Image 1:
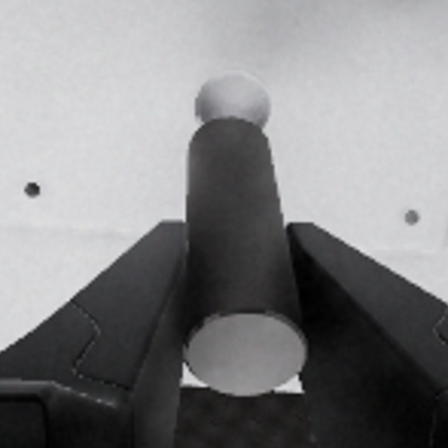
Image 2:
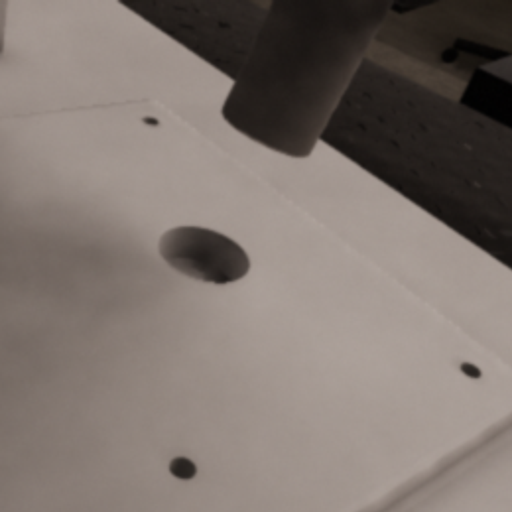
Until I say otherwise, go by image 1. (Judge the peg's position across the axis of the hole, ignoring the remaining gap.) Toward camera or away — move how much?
1.5 mm toward the camera.
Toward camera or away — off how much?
1.5 mm away from the camera.
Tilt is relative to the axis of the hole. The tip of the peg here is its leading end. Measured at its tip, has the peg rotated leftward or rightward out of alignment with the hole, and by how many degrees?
Rightward, 4°
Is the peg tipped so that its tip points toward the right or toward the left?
Its tip points toward the right.
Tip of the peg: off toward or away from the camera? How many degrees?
Toward, 13°
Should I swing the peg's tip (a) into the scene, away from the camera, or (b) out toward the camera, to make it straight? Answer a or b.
a
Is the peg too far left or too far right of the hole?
left
